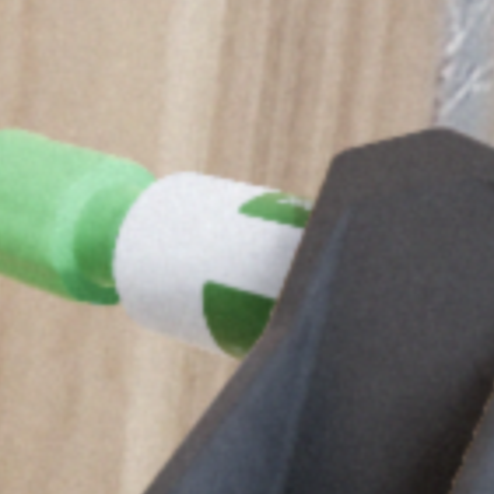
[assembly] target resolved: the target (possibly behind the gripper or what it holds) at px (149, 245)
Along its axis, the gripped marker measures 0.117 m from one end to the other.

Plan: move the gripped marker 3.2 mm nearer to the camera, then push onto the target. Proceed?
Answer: No. That move goes the wrong way. Move the gripped marker 3.2 mm further from the camera. Then push it straight on.
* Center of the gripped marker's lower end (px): [176, 253]
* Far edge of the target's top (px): [185, 256]
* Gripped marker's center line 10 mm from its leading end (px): [240, 270]
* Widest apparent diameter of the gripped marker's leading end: 165 px
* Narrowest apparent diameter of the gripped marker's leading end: 124 px
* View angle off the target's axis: 41 degrees
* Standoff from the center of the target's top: 8.0 mm
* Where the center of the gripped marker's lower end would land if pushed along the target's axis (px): [128, 238]
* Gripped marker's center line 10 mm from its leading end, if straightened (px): [239, 273]
